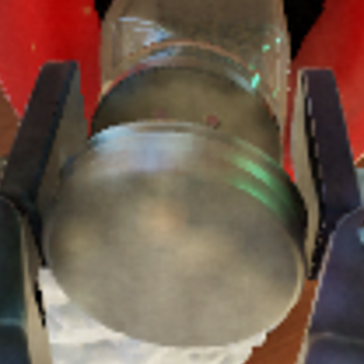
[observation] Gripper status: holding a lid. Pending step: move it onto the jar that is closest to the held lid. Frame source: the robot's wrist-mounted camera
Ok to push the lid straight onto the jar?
No. Swing the lid's tail end 6.1° to the near side, pivoting on its leading end. Move the lid 0.5 mm left. Then push it straight on.

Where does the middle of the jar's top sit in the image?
(185, 158)

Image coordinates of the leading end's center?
(180, 224)

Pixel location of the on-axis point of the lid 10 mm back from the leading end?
(176, 264)

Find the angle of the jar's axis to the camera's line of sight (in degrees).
31.6°

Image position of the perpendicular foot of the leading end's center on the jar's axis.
(177, 223)

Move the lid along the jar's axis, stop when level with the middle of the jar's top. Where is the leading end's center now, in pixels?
(187, 160)

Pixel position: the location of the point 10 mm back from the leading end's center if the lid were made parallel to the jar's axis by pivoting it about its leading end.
(176, 259)

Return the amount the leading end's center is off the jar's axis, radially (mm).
0.6 mm

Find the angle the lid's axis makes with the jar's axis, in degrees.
6.1°
